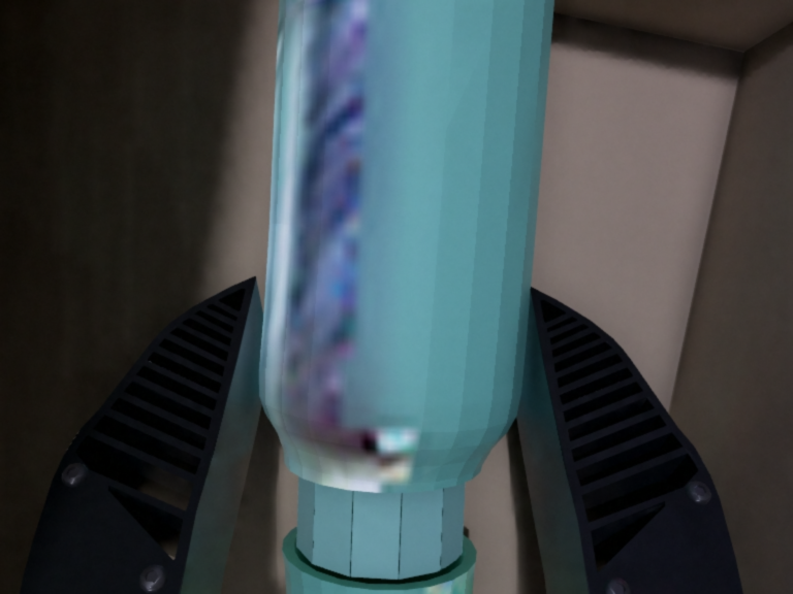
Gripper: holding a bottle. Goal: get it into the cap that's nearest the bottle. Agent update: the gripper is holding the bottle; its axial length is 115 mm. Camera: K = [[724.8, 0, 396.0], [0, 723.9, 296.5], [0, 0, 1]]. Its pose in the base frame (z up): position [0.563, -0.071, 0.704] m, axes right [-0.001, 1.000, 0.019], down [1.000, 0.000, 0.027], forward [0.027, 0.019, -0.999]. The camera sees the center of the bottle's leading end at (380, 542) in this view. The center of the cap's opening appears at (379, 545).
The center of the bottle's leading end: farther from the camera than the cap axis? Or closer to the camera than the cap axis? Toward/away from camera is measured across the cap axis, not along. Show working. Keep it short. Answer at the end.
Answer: Leading end at (380, 542), cap at (379, 545)
Gap along the axis ≈ 1.3 mm
Pushed straight in, it lands at (380, 548)
Its miss has a component of 2.9 px closer to the camera
Scale that way ≈ 1.93 px/mm
Offset = 2.9 / 1.93 = 1.5 mm
So: Closer

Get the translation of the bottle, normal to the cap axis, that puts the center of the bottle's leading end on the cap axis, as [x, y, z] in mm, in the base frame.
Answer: [-0.1, -0.1, -1.5]

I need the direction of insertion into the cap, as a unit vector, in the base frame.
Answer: [1.00, -0.05, -0.03]

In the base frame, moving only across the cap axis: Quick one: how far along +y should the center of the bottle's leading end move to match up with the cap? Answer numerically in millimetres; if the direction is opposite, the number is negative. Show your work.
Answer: Move right ≈ -0.1 mm, along [0.05, 1.00, 0.01]
Move farther from the camera ≈ 1.5 mm, along [-0.03, 0.02, -1.00]
y: -0.1 × 1.0 + 1.5 × 0.02 = -0.1 mm
So: -0.1

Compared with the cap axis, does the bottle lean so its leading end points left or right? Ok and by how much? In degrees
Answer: Right, 1 deg

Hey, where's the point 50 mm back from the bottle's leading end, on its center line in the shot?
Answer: (389, 301)

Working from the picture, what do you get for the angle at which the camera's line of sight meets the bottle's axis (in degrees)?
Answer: 68 deg

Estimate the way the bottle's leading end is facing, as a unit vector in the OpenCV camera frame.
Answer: [-0.04, 1.00, 0.06]

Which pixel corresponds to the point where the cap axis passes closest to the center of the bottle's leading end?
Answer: (379, 539)

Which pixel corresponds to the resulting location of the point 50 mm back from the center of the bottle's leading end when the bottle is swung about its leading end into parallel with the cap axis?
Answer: (392, 302)
